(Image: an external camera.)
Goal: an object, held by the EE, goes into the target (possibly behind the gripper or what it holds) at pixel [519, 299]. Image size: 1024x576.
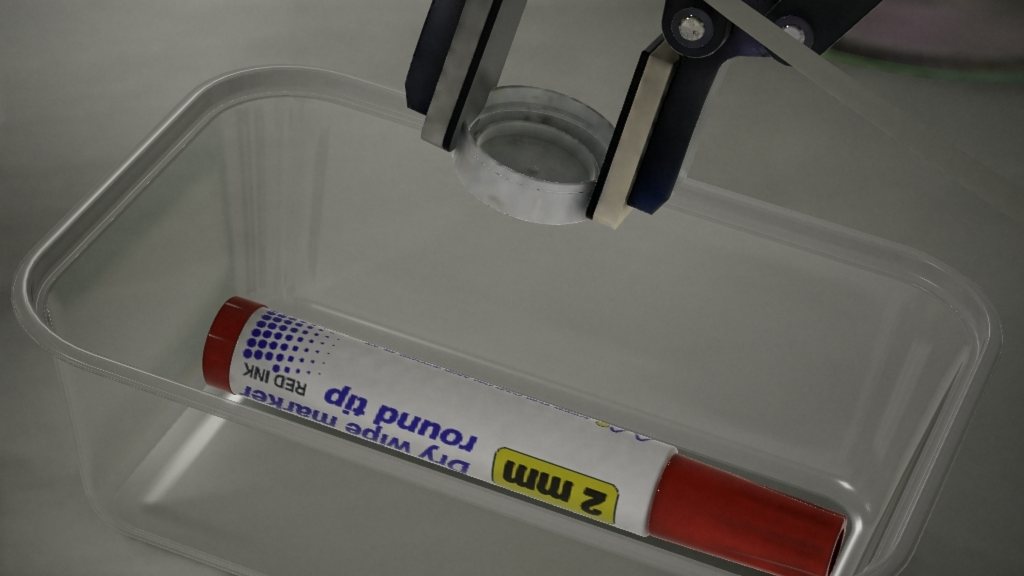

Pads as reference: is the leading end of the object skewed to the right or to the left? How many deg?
right, 0.2 degrees
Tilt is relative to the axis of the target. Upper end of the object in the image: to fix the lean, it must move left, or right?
left
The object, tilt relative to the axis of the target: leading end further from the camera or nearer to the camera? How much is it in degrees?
further, 1.1 degrees
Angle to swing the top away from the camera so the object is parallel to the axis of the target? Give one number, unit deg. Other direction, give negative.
1.1
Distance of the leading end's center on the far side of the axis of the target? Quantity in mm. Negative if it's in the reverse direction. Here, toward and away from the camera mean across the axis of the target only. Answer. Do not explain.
25
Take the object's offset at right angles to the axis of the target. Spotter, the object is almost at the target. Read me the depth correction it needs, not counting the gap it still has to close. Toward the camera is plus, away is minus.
+25 mm
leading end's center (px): (531, 174)
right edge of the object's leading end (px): (610, 195)
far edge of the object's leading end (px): (537, 130)
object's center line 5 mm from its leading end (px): (537, 154)
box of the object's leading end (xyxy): [451, 126, 610, 225]
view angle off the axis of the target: 54.3 degrees
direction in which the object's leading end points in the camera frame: [-0.24, 0.77, 0.59]
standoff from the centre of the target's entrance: 12 mm
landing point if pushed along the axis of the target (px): (524, 225)
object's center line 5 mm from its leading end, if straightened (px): (534, 153)
